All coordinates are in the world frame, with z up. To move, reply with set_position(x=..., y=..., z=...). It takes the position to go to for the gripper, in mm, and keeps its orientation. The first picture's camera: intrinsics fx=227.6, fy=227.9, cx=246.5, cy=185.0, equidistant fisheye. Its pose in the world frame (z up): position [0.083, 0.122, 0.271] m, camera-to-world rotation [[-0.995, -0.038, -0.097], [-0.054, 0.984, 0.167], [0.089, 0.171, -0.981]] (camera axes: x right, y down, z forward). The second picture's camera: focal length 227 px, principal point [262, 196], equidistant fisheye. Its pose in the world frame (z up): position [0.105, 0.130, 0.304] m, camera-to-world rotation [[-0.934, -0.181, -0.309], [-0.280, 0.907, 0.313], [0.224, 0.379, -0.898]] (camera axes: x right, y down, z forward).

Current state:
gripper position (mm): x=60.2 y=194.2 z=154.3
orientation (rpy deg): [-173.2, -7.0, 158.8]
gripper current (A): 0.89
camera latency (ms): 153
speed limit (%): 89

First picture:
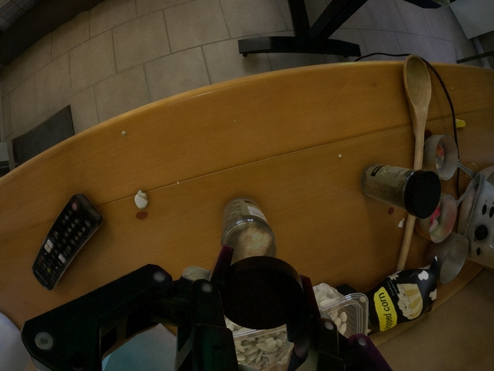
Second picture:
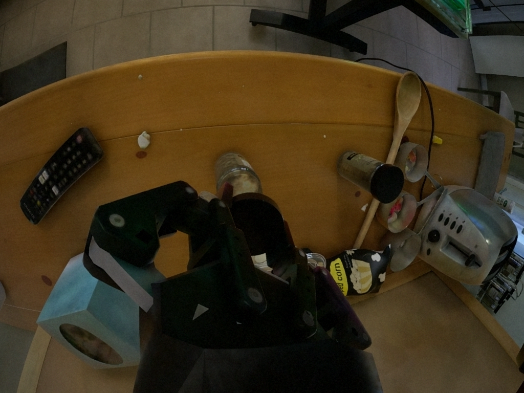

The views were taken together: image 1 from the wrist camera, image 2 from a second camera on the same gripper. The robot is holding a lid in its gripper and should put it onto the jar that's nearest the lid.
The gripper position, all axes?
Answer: x=60.2 y=194.2 z=154.3

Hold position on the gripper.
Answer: set_position(x=60.2, y=194.2, z=154.3)

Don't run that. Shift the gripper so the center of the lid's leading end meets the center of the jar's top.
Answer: set_position(x=62.4, y=190.0, z=117.4)
